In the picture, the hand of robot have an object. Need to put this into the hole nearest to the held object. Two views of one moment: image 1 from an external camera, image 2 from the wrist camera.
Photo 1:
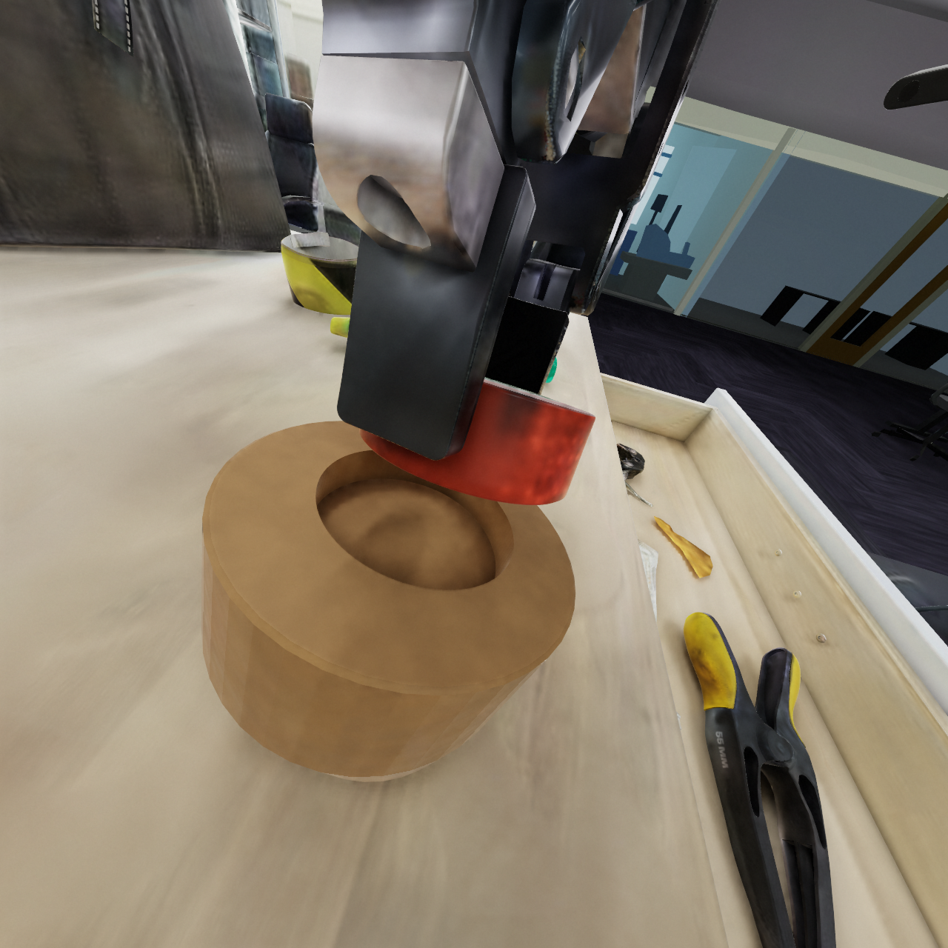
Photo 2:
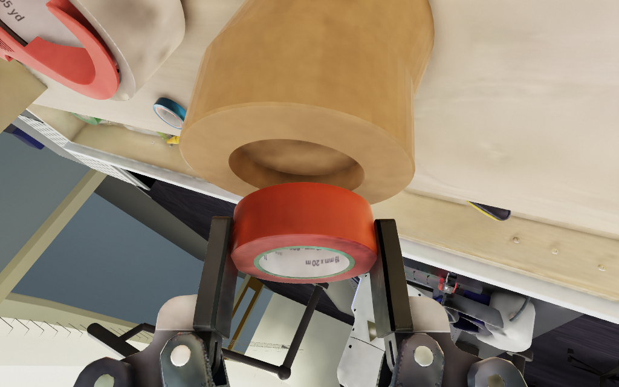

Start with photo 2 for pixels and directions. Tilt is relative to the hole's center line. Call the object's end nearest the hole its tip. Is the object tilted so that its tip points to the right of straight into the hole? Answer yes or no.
no
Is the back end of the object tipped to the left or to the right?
right
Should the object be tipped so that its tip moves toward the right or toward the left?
Its tip should move toward the right.
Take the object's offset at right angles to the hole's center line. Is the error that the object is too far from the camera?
Yes
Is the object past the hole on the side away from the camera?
Yes
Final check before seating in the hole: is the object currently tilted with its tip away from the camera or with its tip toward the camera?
It is tilted with its tip 10° away from the camera.
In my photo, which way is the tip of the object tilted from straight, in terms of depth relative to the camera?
Away from the camera
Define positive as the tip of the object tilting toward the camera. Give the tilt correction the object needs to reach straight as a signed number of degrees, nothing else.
10
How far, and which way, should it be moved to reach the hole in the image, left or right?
4.7 mm left
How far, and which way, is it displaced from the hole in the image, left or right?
4.7 mm right
